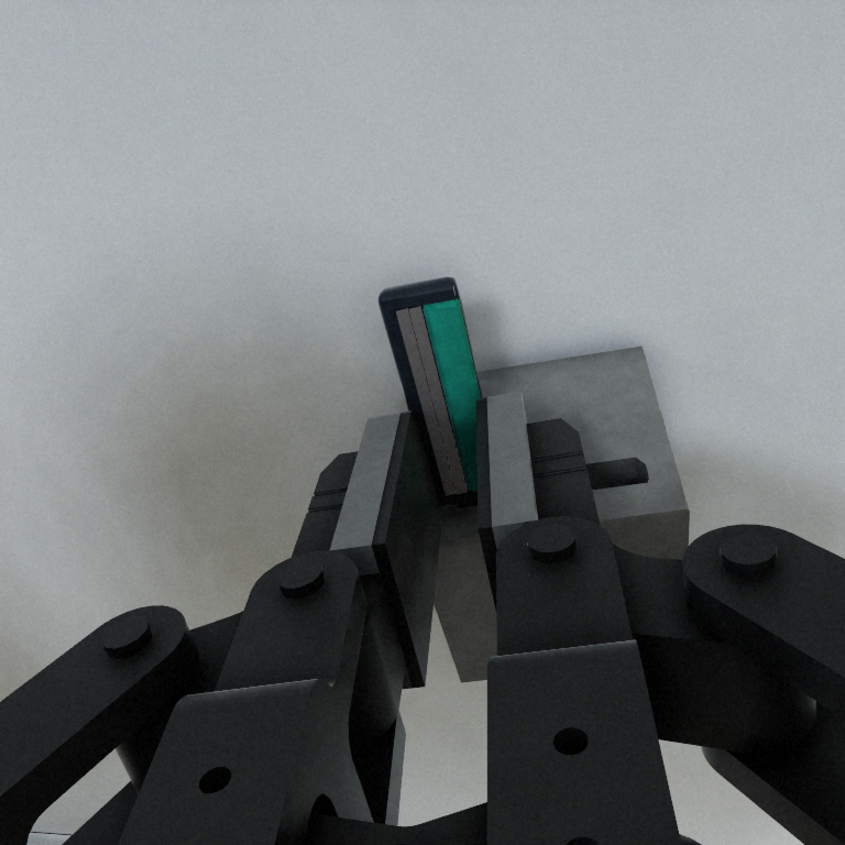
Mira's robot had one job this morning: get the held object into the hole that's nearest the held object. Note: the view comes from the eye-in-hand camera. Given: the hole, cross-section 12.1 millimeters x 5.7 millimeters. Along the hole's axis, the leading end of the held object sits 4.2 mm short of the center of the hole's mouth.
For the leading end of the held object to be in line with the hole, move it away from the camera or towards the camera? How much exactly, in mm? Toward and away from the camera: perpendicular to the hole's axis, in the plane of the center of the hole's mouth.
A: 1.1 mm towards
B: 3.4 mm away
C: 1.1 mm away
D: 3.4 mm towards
B
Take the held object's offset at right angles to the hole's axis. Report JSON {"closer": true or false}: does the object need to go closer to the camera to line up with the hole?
{"closer": false}
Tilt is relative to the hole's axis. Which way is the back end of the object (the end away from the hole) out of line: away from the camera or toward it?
Away from the camera
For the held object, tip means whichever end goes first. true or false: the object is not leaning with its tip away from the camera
true
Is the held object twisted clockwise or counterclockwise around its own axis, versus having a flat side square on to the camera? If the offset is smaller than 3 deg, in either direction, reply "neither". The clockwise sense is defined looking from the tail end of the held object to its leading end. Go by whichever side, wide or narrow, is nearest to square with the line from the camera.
clockwise
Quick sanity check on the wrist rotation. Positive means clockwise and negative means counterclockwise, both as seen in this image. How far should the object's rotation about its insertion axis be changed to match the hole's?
-2°
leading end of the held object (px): (468, 494)
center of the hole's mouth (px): (479, 492)
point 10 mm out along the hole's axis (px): (470, 453)
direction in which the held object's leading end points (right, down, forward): [0.22, 0.79, 0.58]
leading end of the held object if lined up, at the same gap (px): (475, 476)
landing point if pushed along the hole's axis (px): (472, 510)
